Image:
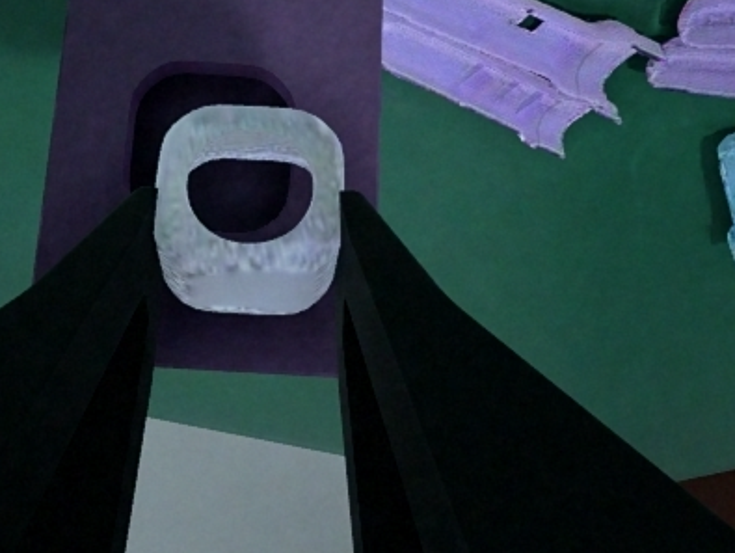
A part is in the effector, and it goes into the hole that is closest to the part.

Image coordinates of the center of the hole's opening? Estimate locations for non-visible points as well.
[210, 144]

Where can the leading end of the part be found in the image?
[249, 228]

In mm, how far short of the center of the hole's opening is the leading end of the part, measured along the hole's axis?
Unclear when looking along the axis: probably 2 to 17 mm. A side view would help.

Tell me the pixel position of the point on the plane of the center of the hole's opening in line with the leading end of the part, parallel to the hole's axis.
[248, 231]

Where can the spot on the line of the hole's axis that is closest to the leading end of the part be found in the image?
[209, 133]

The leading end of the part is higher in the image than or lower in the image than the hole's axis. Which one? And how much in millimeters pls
Lower, 15 mm

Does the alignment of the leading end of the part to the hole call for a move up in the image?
Yes

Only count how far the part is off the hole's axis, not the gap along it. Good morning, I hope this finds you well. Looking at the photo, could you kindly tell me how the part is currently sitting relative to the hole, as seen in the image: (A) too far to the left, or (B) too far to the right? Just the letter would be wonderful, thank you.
B

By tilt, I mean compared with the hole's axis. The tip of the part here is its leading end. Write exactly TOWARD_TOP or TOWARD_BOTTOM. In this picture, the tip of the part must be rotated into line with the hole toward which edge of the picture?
TOWARD_TOP
